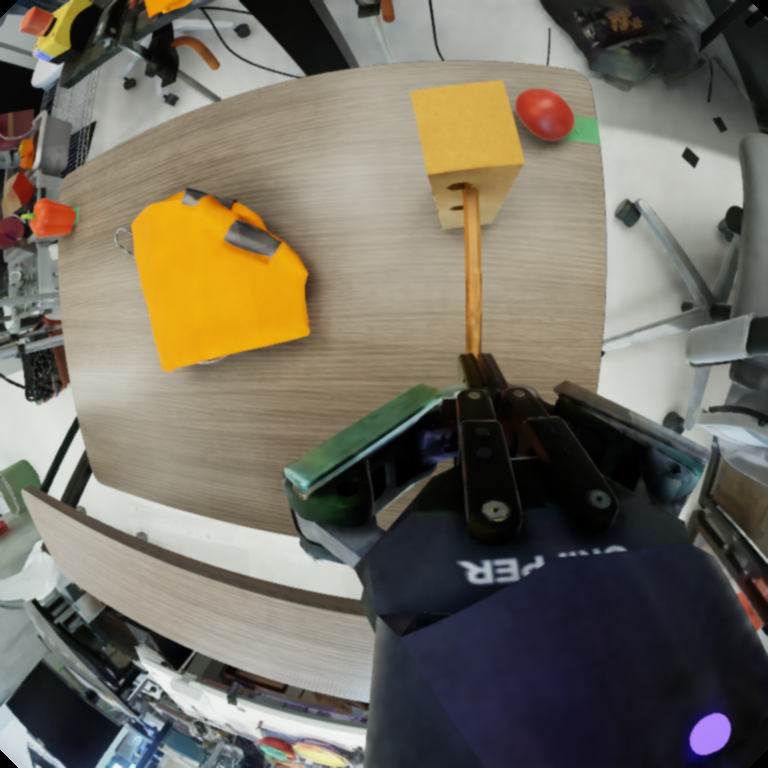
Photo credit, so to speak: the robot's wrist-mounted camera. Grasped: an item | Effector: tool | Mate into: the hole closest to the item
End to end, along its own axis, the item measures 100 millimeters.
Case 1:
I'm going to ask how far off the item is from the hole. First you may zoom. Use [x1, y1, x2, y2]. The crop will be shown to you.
[430, 160, 530, 260]
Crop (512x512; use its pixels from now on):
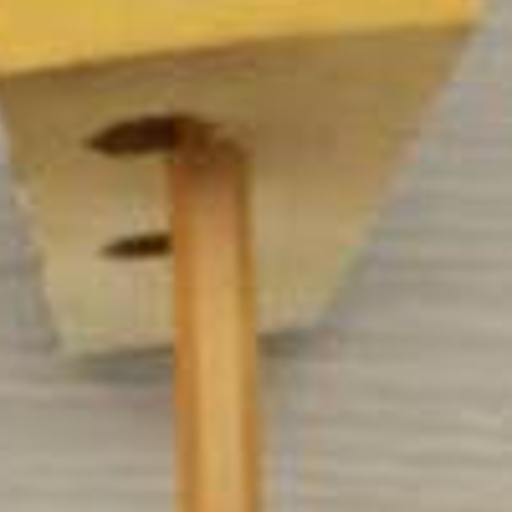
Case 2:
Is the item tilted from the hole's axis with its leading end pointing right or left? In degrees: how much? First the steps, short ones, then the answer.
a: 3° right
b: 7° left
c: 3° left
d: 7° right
Leading end at [206, 145]
30 mm back along its center line: [220, 472]
If it were straight, that would be at [263, 469]
The difference has a component of 42.3 px left
At about 11.27 px/mm, that's 42.3 / 11.27 = 3.8 mm
Its tail end leans asin(3.8 / 30) = 7° that way, so its leading end points right
=> d
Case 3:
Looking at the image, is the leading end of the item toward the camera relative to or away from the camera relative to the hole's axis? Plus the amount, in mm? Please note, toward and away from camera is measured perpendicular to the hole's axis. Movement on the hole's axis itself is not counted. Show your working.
Leading end at [206, 145], hole at [151, 135]
Gap along the axis ≈ 0.5 mm
Pushed straight in, it lands at [205, 140]
Its miss has a component of 12.5 px away from the camera
Scale that way ≈ 2.91 px/mm
Offset = 12.5 / 2.91 = 4.3 mm
=> 4.3 mm away
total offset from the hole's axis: 6.3 mm
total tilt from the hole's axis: 7°
